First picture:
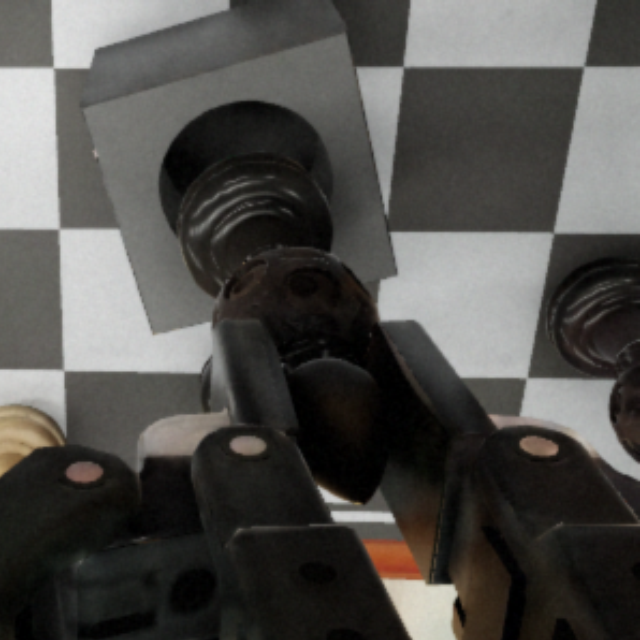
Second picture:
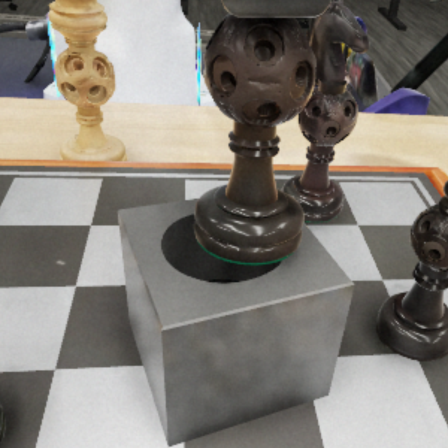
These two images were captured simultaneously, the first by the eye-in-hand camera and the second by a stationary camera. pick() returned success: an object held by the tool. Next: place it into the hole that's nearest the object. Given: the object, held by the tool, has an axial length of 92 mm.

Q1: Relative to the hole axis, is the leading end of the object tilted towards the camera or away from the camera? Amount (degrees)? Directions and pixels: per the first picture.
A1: Towards, 2.6°

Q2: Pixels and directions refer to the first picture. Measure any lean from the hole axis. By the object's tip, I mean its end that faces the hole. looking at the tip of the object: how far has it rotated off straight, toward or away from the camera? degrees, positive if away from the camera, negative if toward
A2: -2.6°

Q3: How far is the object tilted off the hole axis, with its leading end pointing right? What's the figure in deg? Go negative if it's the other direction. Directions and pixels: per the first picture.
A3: -5.1

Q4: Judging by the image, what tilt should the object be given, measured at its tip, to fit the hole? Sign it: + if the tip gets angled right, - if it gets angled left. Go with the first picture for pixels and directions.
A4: 5.1°

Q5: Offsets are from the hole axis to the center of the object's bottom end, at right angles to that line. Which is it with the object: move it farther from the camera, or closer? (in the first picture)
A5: Move it closer to the camera, 6.5 mm.

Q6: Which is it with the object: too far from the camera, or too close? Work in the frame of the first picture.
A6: Too far from the camera, 6.5 mm.
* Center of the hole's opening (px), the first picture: [246, 187]
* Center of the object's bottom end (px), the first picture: [248, 220]
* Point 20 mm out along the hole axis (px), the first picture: [251, 226]
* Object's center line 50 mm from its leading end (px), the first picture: [296, 345]
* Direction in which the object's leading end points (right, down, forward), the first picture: [-0.03, -0.49, 0.87]
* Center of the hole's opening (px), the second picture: [224, 243]
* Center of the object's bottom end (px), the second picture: [247, 238]
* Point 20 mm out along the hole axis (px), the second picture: [226, 179]
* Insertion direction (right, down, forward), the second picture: [-0.10, 0.79, 0.60]
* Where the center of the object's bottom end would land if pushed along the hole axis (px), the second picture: [247, 241]
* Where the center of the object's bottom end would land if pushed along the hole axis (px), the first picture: [248, 218]

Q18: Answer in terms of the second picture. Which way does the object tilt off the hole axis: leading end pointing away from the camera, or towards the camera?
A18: Towards

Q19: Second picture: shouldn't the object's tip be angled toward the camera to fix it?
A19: no
